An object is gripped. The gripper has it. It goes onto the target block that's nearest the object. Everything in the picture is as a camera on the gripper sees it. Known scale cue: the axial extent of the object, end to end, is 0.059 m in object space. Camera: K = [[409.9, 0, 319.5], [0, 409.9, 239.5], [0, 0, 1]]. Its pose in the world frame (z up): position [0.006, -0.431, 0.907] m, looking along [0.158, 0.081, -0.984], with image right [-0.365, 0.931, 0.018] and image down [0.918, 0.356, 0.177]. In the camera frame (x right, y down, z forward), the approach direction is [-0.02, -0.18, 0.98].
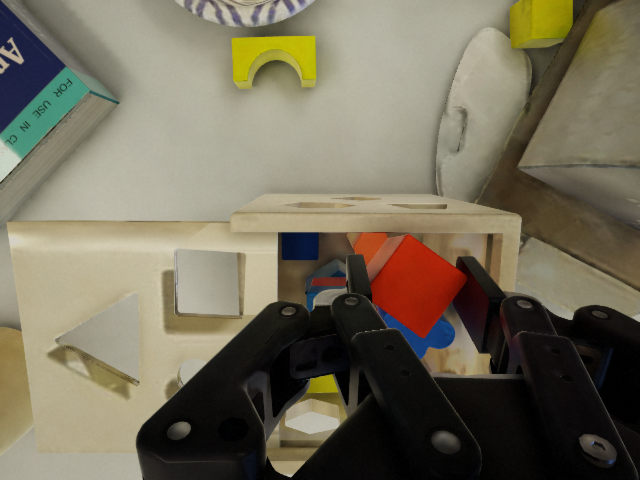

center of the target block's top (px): (373, 248)
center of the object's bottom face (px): (394, 275)
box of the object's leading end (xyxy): [354, 236, 433, 315]
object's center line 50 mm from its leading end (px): (413, 283)
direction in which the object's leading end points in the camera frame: [0.03, 0.02, 1.00]
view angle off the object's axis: 10 degrees
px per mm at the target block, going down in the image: 1.5
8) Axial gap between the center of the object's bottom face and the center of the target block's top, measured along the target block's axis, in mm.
Can't tell exactly from nearly end-on: probably 60 to 89 mm. A side view would help.
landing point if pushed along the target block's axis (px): (374, 249)
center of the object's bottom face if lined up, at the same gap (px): (392, 273)
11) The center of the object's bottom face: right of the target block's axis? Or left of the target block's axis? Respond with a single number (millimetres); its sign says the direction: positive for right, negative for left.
1
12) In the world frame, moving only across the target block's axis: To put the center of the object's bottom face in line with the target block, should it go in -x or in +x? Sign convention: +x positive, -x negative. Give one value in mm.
-1
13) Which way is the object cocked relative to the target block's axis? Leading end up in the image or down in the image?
down
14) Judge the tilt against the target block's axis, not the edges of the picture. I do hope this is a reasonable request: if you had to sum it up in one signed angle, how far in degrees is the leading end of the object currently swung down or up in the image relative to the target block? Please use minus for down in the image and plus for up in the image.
-11°
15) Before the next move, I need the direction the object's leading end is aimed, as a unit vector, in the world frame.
[0.17, 0.11, -0.98]
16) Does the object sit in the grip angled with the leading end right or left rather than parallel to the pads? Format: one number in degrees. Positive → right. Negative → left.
0
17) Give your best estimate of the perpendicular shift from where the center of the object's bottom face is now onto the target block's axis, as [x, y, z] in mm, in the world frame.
[-0.8, -1.3, 0.0]
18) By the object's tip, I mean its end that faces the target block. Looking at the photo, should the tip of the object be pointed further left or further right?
It should be pointed further left.
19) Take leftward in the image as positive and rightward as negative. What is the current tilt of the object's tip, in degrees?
-2°
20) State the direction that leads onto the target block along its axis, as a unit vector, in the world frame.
[0.00, 0.00, -1.00]
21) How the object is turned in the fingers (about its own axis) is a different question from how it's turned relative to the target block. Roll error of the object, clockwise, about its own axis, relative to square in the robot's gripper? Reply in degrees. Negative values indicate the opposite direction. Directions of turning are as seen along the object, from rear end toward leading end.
35
